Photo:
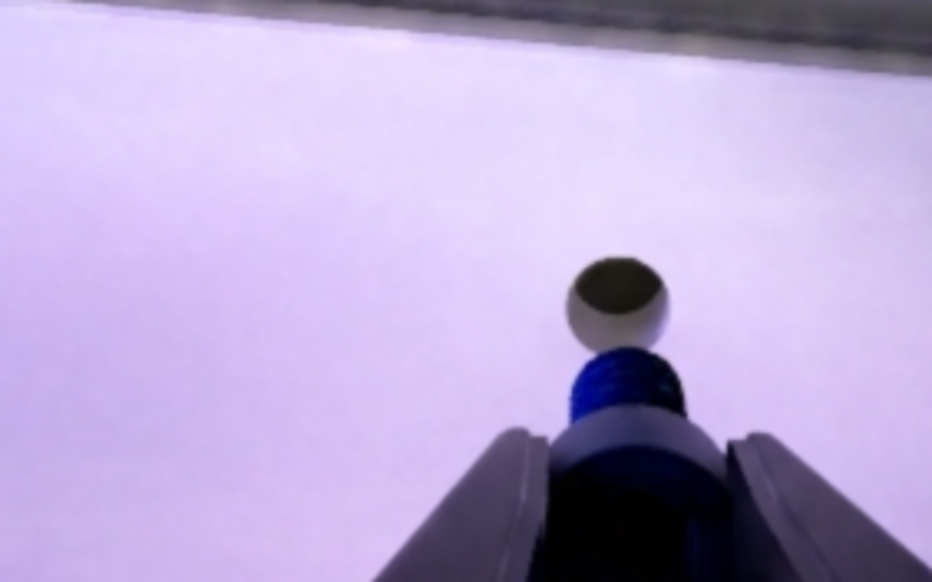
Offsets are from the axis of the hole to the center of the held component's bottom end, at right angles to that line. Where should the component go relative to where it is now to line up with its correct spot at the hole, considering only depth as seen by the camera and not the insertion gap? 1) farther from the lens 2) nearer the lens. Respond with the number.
1

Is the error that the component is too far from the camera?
No
